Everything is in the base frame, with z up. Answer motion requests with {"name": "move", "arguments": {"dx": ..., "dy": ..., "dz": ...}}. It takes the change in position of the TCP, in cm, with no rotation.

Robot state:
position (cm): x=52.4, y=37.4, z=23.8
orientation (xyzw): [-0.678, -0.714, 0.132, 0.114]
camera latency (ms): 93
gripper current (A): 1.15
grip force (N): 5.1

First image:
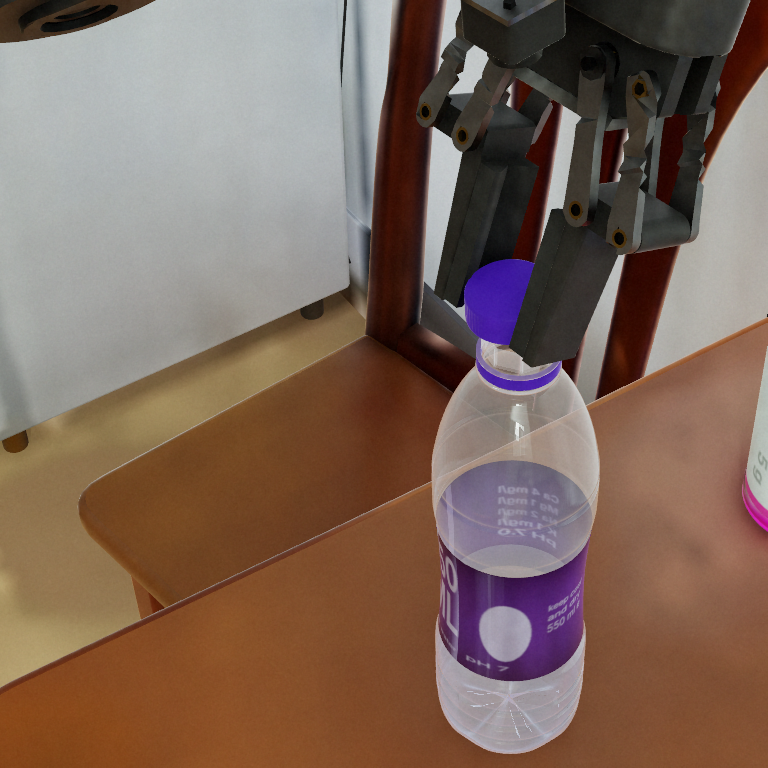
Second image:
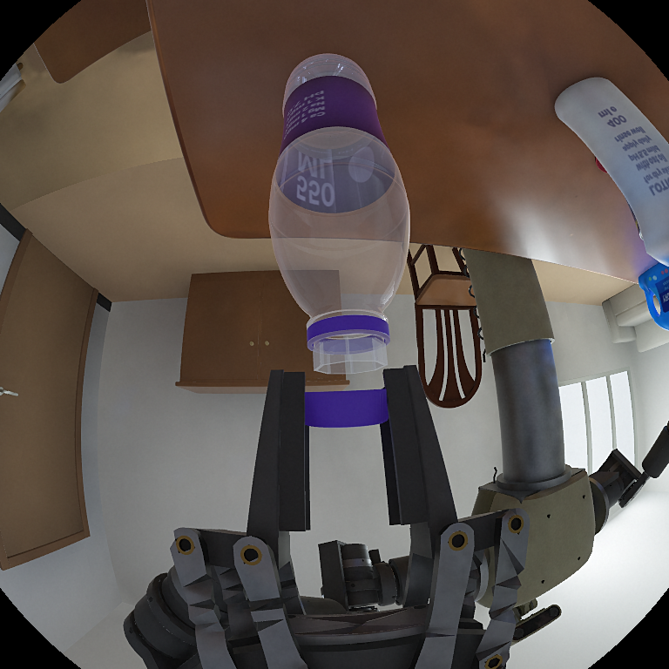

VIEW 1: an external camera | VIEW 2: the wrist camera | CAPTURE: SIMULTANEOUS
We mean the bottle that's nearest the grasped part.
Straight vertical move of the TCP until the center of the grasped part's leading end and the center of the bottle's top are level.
{"name": "move", "arguments": {"dx": 0.0, "dy": 0.0, "dz": -0.8}}
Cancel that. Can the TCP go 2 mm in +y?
{"name": "move", "arguments": {"dx": 0.0, "dy": 0.2, "dz": 0.0}}
